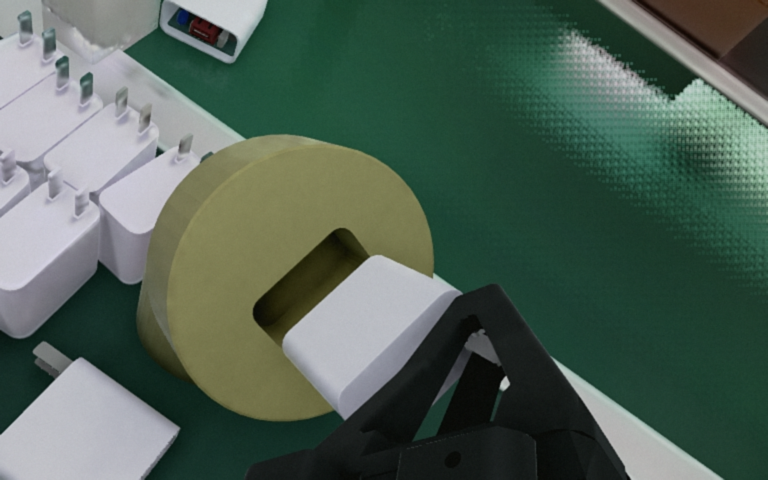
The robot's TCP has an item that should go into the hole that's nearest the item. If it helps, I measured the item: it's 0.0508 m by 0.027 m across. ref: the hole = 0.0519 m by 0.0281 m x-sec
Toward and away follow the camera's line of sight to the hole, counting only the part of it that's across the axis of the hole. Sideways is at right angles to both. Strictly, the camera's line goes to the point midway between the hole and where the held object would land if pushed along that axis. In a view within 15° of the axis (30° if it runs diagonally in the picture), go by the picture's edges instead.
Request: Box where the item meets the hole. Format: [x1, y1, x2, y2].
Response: [190, 170, 500, 480]
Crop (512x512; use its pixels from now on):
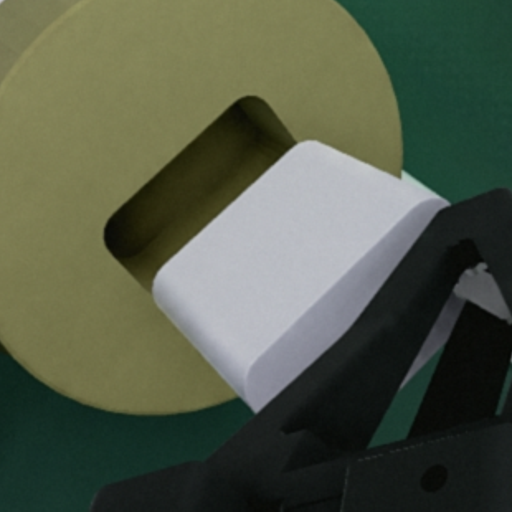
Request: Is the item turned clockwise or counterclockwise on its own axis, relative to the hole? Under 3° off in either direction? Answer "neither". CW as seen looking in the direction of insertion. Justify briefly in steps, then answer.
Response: Across its leading end, its midline runs from (177, 327) to (344, 171)
Matched to the hole, that would run from (178, 329) to (343, 170)
So it's rolled about 1° clockwise
Answer: neither
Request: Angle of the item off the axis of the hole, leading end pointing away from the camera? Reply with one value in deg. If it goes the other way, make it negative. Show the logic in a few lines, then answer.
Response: Leading end at (263, 247)
50 mm back along its center line: (373, 328)
If it were straight, that would be at (388, 340)
The difference has a component of 18.2 px toward the camera
At about 4.12 px/mm, that's 18.2 / 4.12 = 4.4 mm
Its back end leans asin(4.4 / 50) = 5° that way, so its leading end points away from the camera
Answer: 5
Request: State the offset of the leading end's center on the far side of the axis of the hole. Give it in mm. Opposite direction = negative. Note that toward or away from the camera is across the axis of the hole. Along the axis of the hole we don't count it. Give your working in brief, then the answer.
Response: Leading end at (263, 247), hole at (207, 196)
Gap along the axis ≈ 27.7 mm
Pushed straight in, it lands at (211, 209)
Its miss has a component of 10.3 px away from the camera
Scale that way ≈ 3.52 px/mm
Offset = 10.3 / 3.52 = 2.9 mm
Answer: 2.9
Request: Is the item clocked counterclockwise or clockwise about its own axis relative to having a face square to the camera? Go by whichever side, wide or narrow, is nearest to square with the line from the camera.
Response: Clockwise
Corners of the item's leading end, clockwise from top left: (139, 286), (313, 128), (374, 212), (213, 367)
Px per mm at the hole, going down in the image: 4.1
